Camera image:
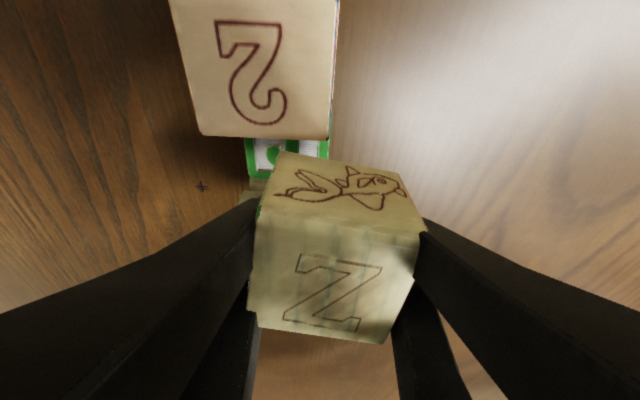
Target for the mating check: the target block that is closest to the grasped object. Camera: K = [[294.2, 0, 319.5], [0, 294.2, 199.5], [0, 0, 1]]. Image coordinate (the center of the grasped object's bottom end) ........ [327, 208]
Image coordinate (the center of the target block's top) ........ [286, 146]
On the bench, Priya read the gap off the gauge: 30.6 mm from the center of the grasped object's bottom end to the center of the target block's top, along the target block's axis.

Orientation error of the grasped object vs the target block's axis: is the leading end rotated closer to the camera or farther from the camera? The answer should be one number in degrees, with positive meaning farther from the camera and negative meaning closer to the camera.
10
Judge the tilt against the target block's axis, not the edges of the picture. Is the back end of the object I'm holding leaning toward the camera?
Yes.
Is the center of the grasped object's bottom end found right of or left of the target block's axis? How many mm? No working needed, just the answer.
14.8 mm right
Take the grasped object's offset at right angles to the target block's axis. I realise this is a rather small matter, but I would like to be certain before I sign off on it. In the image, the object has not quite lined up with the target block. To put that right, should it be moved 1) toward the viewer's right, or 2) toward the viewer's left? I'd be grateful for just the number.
2
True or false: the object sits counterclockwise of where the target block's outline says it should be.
False.
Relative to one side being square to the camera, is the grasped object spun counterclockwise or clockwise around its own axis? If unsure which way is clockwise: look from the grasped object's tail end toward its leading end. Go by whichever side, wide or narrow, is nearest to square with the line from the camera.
clockwise
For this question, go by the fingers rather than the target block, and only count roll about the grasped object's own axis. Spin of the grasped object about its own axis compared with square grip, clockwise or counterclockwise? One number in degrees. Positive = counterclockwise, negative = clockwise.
-9
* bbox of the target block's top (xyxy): [237, 101, 332, 183]
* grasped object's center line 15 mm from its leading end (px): [328, 242]
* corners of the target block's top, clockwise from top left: [237, 101], [332, 106], [327, 183], [247, 179]
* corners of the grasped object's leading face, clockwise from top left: [280, 147], [397, 170], [365, 258], [267, 241]
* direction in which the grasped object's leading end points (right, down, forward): [0.02, -0.49, 0.87]
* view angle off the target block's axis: 30°
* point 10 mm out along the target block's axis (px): [283, 161]
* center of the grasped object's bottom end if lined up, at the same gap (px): [274, 201]
